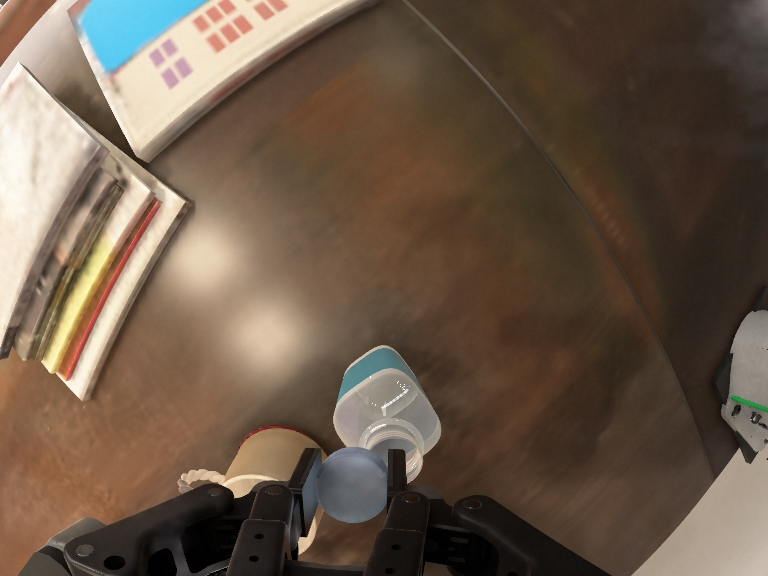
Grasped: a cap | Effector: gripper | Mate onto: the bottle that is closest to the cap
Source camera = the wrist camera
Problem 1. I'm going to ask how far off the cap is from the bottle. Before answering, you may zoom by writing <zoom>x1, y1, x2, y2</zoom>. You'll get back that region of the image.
<zoom>240, 340, 450, 550</zoom>
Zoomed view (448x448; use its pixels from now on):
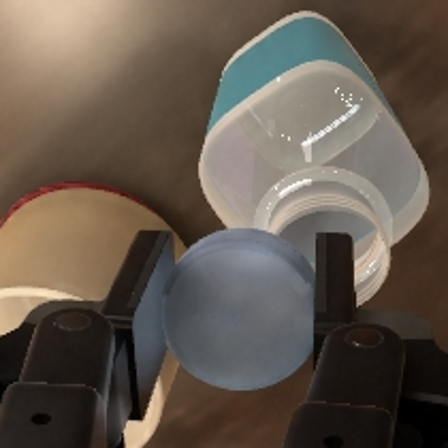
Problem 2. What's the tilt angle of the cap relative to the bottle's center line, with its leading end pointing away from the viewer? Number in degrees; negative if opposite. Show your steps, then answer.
If it were straight, the cap would be seen about 29° from end-on
It's seen about 14° from end-on
Its back end leans 29 - 14 = 15° toward the viewer, so its leading end points away from the viewer
So: 15
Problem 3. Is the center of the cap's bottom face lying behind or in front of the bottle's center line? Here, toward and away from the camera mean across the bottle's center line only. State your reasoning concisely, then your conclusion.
Leading end at (244, 299), bottle at (327, 262)
Gap along the axis ≈ 8.5 mm
Pushed straight on, it lands at (245, 281)
Its miss has a component of 15.4 px away from the viewer
Scale that way ≈ 4.08 px/mm
Offset = 15.4 / 4.08 = 3.8 mm
So: Behind
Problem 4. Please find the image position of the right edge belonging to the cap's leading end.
(321, 297)
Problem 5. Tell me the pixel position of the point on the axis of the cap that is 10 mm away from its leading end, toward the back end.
(240, 311)
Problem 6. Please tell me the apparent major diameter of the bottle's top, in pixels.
127
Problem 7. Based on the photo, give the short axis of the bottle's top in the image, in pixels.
110
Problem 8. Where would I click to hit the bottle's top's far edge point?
(329, 315)
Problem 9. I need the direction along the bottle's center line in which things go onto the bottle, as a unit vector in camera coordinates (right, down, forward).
[-0.04, -0.01, 1.00]
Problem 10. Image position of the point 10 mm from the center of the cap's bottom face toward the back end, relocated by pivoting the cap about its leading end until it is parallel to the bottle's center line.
(243, 324)
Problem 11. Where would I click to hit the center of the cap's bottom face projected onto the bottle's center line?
(330, 280)
